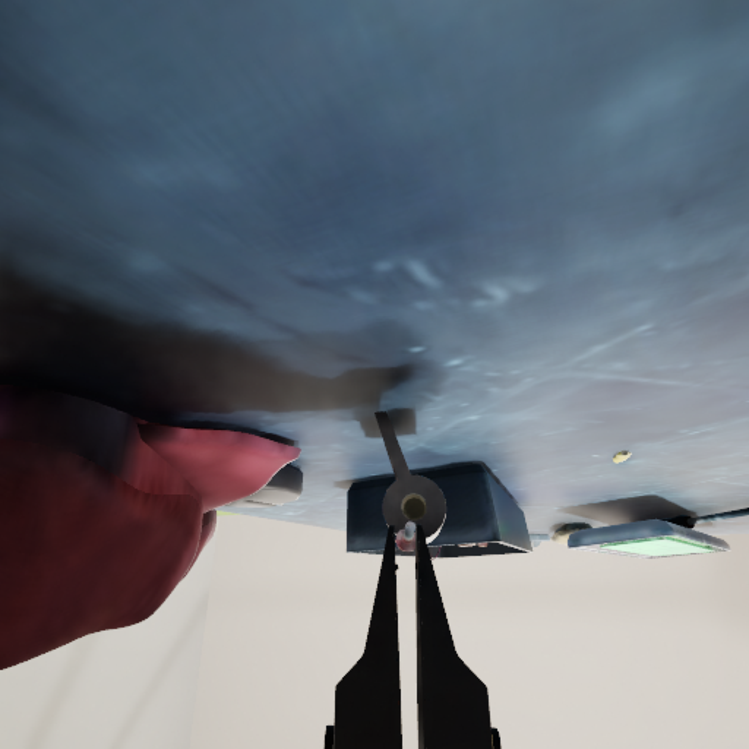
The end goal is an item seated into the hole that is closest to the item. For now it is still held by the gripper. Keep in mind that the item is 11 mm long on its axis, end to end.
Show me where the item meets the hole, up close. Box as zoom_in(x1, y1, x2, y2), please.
zoom_in(340, 430, 530, 620)
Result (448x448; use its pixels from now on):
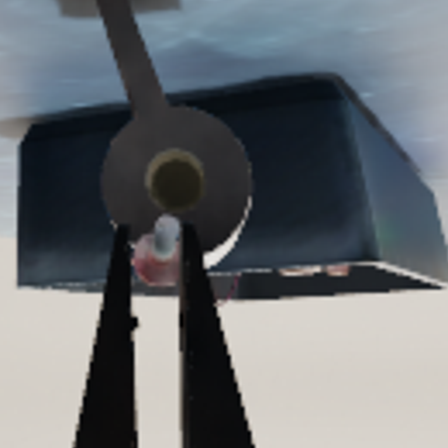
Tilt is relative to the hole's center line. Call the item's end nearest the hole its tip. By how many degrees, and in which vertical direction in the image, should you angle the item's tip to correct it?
18° up
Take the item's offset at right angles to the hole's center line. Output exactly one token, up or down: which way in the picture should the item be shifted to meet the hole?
up
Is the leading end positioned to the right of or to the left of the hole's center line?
left
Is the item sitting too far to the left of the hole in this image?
Yes
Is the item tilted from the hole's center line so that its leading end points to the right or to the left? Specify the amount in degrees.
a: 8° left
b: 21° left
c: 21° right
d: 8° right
a
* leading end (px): [158, 264]
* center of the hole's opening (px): [176, 180]
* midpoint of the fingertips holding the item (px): [160, 208]
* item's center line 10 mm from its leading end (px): [166, 229]
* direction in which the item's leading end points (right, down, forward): [-0.04, 0.64, 0.77]
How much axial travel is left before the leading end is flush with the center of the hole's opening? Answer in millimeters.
Unclear from nearly end-on: about 0 to 10 mm. A look from the side would settle it.
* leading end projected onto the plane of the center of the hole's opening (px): [159, 266]
